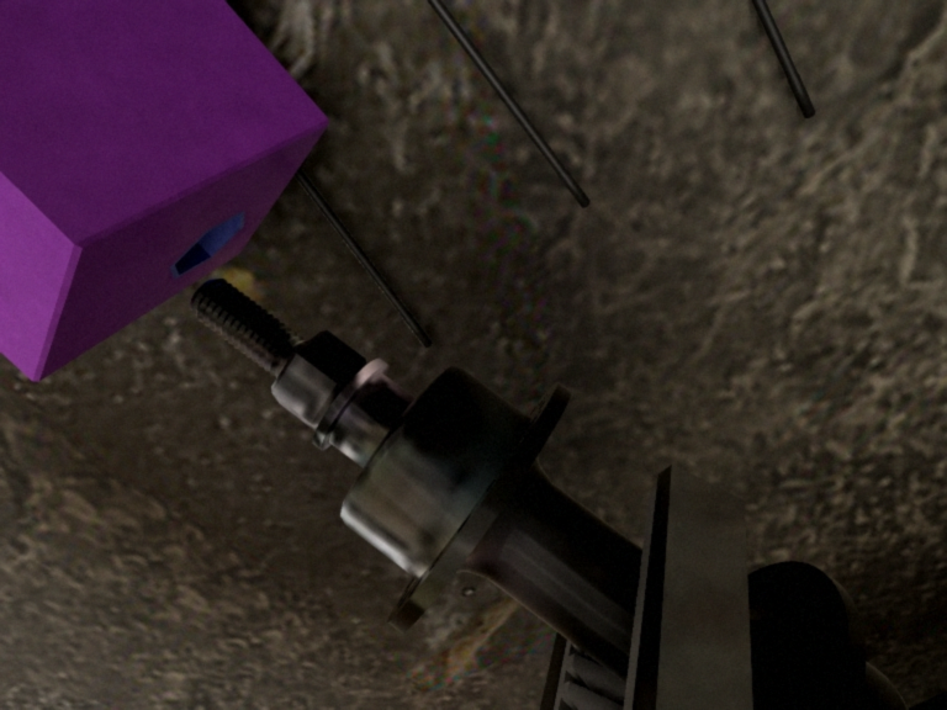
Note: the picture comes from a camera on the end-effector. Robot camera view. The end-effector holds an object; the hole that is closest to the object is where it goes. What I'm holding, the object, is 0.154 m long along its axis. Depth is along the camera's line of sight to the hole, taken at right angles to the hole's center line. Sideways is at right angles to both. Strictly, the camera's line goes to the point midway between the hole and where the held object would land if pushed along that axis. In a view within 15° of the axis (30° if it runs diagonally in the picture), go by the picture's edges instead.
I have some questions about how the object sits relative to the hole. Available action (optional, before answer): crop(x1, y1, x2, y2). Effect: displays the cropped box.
crop(0, 100, 480, 580)
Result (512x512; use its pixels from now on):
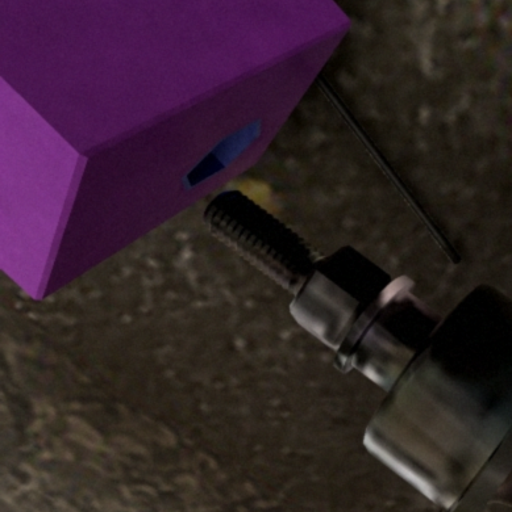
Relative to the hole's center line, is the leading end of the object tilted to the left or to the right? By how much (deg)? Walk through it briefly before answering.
Leading end at (219, 207)
50 mm back along its center line: (490, 409)
If it were straight, that would be at (446, 439)
The difference has a component of 51.2 px to the right
At about 6.73 px/mm, that's 51.2 / 6.73 = 7.6 mm
Its rear end leans asin(7.6 / 50) = 9° that way, so its leading end points to the left
=> left, 9°
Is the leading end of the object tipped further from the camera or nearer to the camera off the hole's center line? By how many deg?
further, 17°
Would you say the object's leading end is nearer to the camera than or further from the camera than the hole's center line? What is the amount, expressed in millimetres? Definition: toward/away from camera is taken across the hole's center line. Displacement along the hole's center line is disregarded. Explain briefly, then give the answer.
Leading end at (219, 207), hole at (223, 155)
Gap along the axis ≈ 6.6 mm
Pushed straight in, it lands at (186, 173)
Its miss has a component of 8.8 px nearer to the camera
Scale that way ≈ 1.59 px/mm
Offset = 8.8 / 1.59 = 5.5 mm
=> nearer, 5.5 mm
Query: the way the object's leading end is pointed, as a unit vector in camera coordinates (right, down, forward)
[-0.81, -0.58, 0.08]
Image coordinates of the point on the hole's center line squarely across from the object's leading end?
(253, 186)
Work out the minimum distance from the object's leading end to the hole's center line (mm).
8.1 mm
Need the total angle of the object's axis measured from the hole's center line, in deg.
19°
